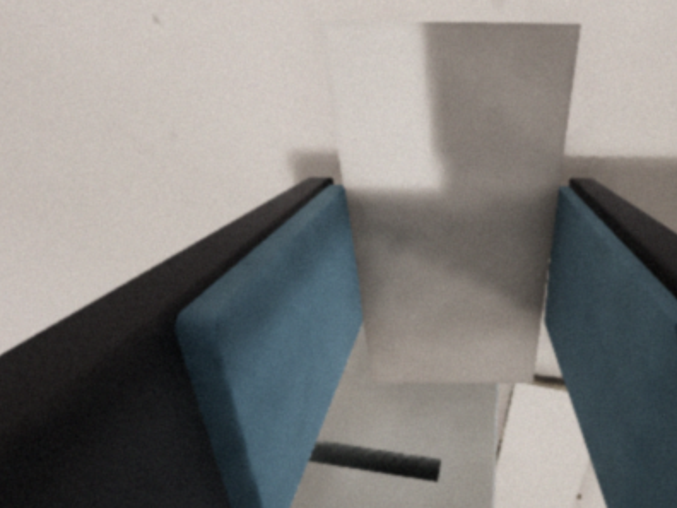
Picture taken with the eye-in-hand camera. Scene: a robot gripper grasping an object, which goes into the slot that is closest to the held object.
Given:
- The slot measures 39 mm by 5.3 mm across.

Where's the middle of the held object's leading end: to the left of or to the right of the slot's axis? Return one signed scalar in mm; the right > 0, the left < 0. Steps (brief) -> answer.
Leading end at x=453, y=378, slot at x=360, y=457
Gap along the axis ≈ 24.0 mm
Pushed straight in, it lands at x=447, y=447
Its miss has a component of 87.5 px to the right
Scale that way ≈ 4.1 px/mm
Offset = 87.5 / 4.1 = 21.3 mm
Answer: +21.3
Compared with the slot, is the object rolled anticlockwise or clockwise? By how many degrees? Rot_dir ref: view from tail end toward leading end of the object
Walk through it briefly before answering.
Across its leading end, its midline runs from x=373, y=378 to x=532, y=378
Matched to the slot, that would run from x=375, y=370 to x=533, y=387
So it's rolled about 7° anticlockwise
Answer: anticlockwise, 7°
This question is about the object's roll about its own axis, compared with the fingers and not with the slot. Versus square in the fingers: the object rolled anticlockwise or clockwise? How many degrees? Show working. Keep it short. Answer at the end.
Across its leading end, its midline runs from x=373, y=378 to x=532, y=378
Square in the fingers, that would run from x=373, y=378 to x=532, y=378
So it's rolled about 0°
Answer: 0°
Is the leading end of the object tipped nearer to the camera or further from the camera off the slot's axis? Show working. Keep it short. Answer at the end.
Leading end at x=453, y=378
50 mm back along its center line: x=451, y=170
If it were straight, that would be at x=469, y=167
The difference has a component of 3.4 px nearer to the camera
At about 1.98 px/mm, that's 3.4 / 1.98 = 1.7 mm
Its tail end leans asin(1.7 / 50) = 2° that way, so its leading end points further from the camera
Answer: further
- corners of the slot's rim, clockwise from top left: x=289, y=435, x=441, y=459, x=437, y=482, x=277, y=456
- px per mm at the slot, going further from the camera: 4.1
